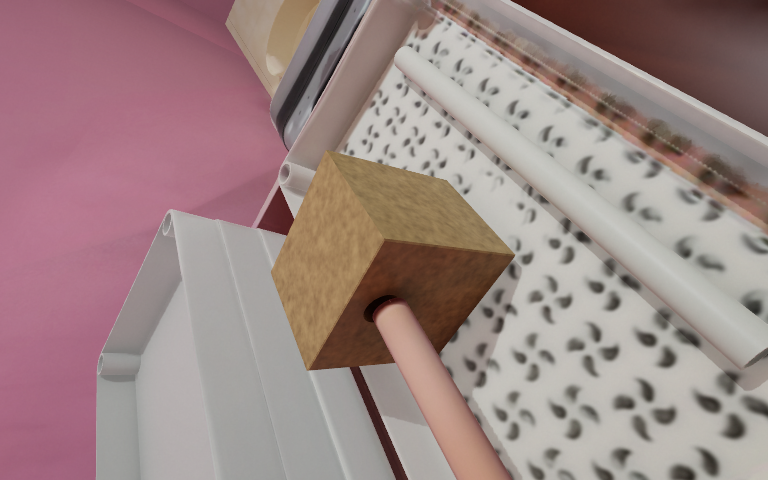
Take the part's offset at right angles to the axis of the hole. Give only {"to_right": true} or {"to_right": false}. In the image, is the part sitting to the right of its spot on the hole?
{"to_right": true}

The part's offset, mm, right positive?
3 mm

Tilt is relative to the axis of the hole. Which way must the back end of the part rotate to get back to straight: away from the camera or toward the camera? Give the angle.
Toward the camera, 2°

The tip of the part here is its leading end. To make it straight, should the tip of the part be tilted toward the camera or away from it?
The tip should be tilted 2° away from the camera.
